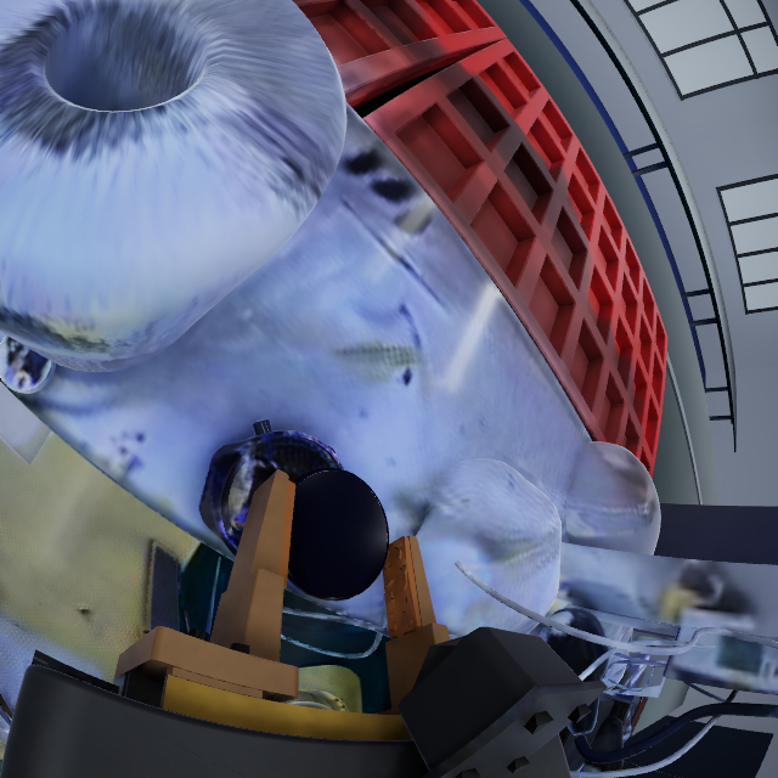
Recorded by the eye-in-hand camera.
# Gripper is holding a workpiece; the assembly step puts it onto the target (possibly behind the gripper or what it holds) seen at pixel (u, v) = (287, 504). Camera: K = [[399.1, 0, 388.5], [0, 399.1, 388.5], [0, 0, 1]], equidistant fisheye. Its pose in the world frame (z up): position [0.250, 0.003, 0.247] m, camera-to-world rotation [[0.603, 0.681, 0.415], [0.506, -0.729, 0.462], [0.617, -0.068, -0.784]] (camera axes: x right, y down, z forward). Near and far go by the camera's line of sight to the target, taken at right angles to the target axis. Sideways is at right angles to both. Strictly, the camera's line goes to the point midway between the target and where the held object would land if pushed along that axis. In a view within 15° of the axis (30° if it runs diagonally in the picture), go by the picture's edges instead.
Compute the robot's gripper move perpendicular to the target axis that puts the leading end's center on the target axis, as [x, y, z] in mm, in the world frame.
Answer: [-16.0, -0.7, 0.0]
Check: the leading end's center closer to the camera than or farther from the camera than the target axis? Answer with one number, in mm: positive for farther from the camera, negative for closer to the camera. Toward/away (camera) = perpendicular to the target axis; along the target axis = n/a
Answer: +15.8
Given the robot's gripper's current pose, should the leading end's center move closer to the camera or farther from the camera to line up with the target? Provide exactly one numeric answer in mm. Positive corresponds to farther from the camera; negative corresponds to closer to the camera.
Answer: -15.8
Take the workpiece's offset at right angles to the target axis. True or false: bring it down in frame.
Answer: False
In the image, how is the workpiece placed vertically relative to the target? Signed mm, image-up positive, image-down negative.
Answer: -2.5 mm
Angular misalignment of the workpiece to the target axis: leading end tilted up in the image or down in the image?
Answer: Down
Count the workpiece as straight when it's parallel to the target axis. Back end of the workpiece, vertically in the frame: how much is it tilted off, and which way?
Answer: 16°, up
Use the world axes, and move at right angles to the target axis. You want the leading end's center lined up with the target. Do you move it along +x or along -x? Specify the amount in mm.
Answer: 16.0 mm -x
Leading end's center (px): [333, 533]
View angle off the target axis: 26°
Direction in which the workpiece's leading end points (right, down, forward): [-0.65, 0.33, 0.68]
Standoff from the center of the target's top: 7.8 mm
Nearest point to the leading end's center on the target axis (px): [297, 509]
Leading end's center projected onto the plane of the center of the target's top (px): [321, 528]
